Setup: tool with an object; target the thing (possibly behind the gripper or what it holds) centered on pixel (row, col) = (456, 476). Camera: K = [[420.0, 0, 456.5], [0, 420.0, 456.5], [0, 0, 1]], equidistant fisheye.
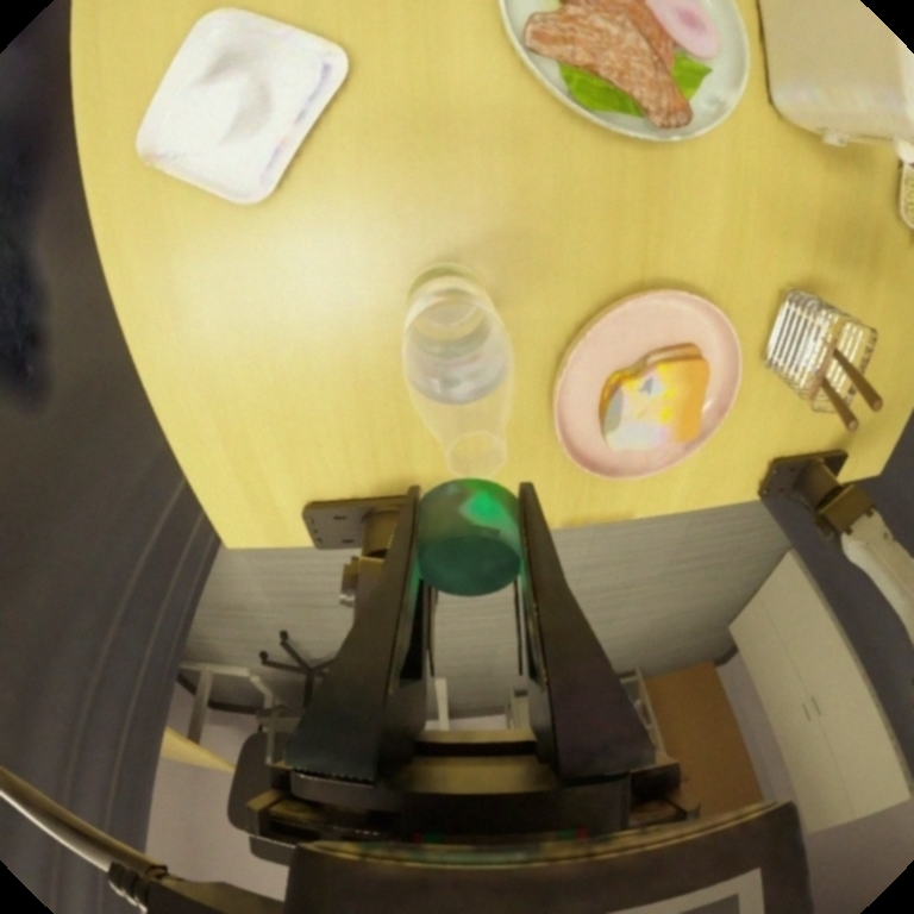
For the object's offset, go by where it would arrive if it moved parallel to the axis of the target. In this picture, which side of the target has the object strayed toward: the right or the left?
It has strayed toward the left.
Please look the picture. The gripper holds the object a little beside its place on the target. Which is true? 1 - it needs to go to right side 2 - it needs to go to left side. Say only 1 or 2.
1
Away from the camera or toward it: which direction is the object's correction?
Away from the camera.
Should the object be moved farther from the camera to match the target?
Yes
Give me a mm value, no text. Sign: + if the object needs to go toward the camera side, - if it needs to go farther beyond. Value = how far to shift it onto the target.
-9.0
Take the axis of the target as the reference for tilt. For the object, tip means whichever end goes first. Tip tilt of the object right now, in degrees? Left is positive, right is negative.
-5°
